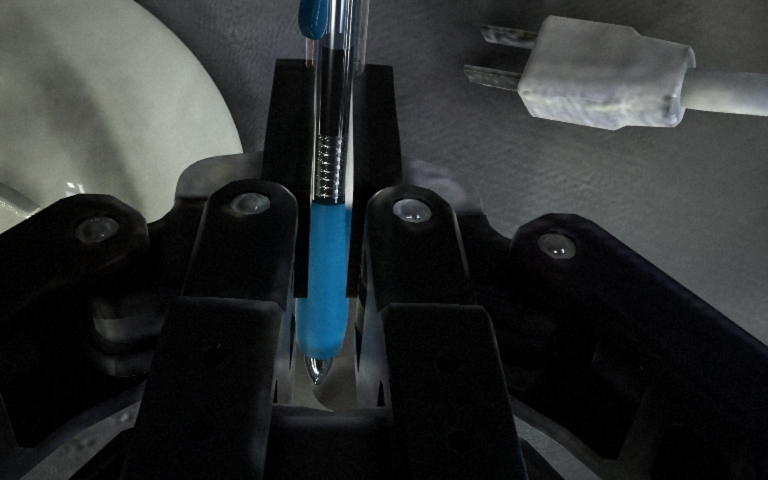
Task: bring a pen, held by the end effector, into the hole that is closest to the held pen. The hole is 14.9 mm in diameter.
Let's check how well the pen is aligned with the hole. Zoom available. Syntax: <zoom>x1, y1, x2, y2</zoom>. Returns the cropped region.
<zoom>250, 250, 440, 440</zoom>
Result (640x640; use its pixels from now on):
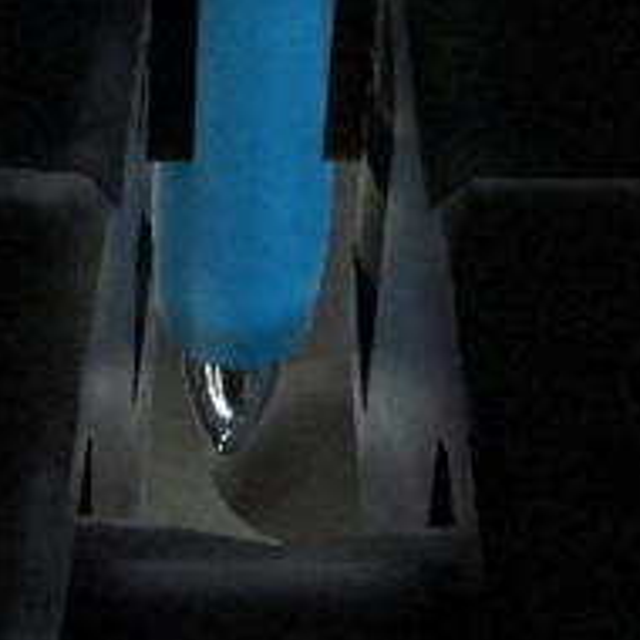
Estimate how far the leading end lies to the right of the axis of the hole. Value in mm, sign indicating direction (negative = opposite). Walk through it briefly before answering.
Leading end at (229, 439), hole at (318, 451)
Gap along the axis ≈ 1.5 mm
Pushed straight in, it lands at (228, 451)
Its miss has a component of 89.8 px to the left
Scale that way ≈ 14.82 px/mm
Offset = 89.8 / 14.82 = 6.1 mm
Answer: -6.1
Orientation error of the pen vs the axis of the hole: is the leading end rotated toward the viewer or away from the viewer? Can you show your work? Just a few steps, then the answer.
Leading end at (229, 439)
30 mm back along its center line: (244, 112)
If it were straight, that would be at (235, 152)
The difference has a component of 41.4 px away from the viewer
At about 12.74 px/mm, that's 41.4 / 12.74 = 3.2 mm
Its back end leans asin(3.2 / 30) = 6° that way, so its leading end points toward the viewer
Answer: toward
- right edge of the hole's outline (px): (428, 455)
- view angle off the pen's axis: 40°
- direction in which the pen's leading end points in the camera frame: [-0.08, 0.76, 0.64]
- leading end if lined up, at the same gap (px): (319, 438)
